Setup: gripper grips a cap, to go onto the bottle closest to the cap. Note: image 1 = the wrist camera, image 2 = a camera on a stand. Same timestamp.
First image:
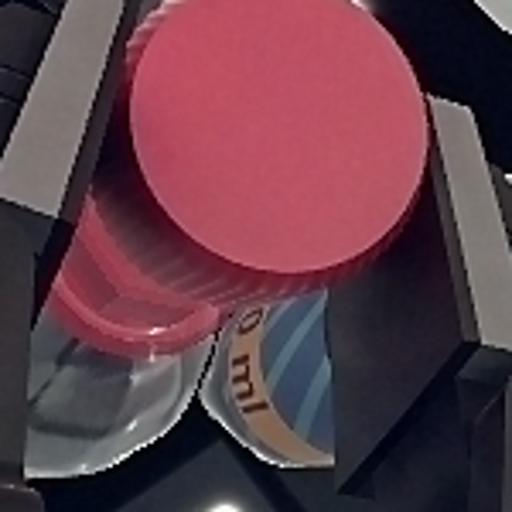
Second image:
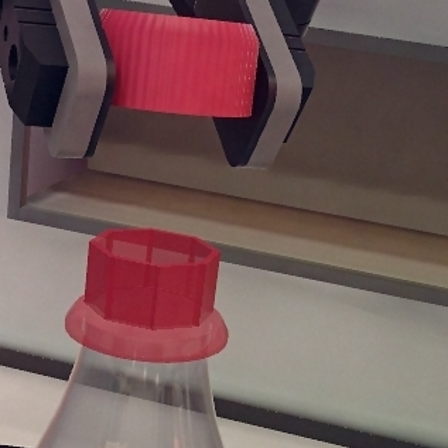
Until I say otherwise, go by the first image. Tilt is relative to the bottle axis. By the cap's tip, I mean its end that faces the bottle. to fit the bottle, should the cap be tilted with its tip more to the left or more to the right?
left

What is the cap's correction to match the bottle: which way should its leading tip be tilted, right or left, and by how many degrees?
Left, 3 degrees

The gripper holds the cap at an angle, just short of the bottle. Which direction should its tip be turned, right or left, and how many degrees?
Left, 3 degrees

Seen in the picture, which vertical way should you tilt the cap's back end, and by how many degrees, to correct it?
Up, 5°

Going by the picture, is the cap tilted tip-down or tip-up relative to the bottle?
tip-up

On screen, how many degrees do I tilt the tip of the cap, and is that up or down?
5°, down

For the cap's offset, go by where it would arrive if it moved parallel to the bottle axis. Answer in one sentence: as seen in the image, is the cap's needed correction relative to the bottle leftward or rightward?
Its needed correction is rightward.

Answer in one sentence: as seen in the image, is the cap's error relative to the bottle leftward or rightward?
Its error is leftward.

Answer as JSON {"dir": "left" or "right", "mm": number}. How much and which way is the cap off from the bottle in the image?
{"dir": "left", "mm": 1}

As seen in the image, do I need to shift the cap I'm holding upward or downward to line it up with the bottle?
upward

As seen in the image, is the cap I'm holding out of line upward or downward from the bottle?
downward

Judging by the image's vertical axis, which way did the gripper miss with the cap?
Down
